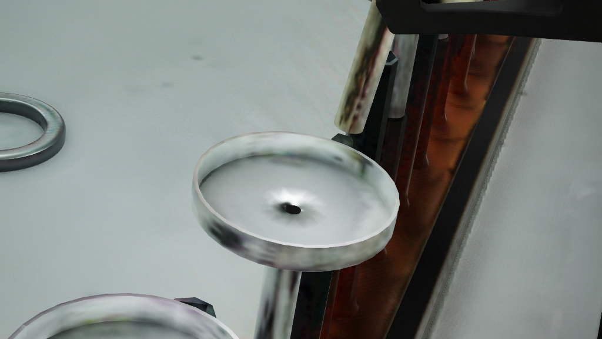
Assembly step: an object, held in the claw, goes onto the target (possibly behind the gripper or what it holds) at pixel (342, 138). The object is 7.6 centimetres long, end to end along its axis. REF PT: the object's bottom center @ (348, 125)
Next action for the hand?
Tilt the object's rear end 8° to the left, pivoting on its bottom. Move the object 1.6 mm to the left and 2.6 mm toward the viewer. Then guide it straight on.
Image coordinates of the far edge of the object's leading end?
(349, 118)
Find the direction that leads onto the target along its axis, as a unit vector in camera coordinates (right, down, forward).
[-0.12, 0.85, 0.51]
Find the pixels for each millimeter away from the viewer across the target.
1.2
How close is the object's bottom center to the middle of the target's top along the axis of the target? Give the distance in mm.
4.7 mm
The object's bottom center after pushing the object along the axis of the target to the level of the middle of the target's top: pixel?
(346, 135)
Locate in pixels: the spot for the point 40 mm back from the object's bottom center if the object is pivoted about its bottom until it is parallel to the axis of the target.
(362, 35)
